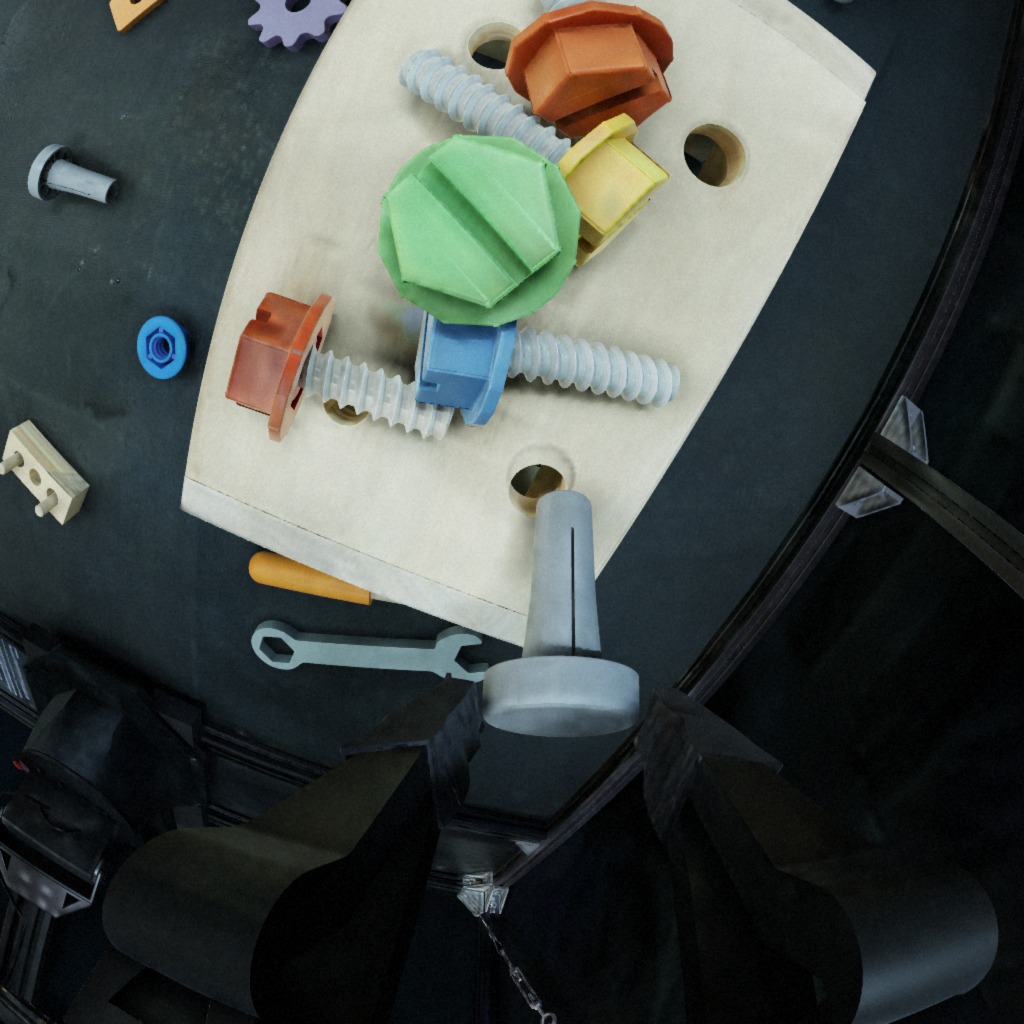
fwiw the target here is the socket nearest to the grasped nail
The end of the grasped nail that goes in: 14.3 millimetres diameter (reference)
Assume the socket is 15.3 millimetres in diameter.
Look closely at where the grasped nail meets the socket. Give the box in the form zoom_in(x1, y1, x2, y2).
zoom_in(390, 380, 710, 700)
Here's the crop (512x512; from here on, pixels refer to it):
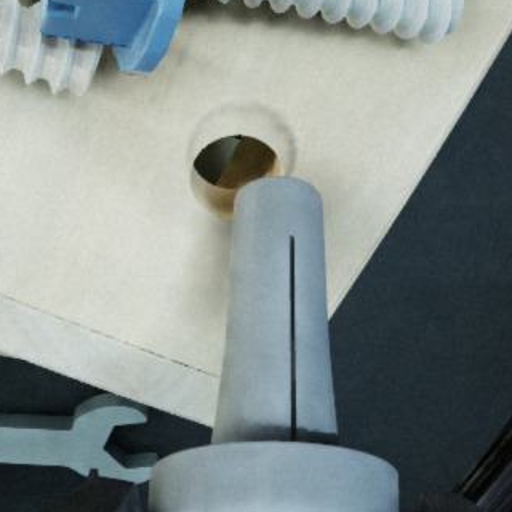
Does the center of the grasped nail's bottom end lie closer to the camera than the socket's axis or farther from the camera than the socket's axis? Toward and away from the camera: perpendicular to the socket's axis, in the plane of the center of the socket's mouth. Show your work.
Leading end at (278, 201), socket at (236, 178)
Gap along the axis ≈ 7.0 mm
Pushed straight in, it lands at (274, 182)
Its miss has a component of 10.4 px farther from the camera
Scale that way ≈ 5.43 px/mm
Offset = 10.4 / 5.43 = 1.9 mm
Answer: Farther
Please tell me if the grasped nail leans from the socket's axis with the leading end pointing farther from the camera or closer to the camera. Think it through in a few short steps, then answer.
If it were straight, the grasped nail would be seen about 28° from end-on
It's seen about 54° from end-on
Its rear end leans 54 - 28 = 26° farther from the camera, so its leading end points closer to the camera
Answer: Closer
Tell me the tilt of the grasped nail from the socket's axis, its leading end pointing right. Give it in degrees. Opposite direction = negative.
9
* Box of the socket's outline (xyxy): [190, 135, 283, 218]
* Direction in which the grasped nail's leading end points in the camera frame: [0.06, -0.82, 0.57]
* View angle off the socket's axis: 26 degrees
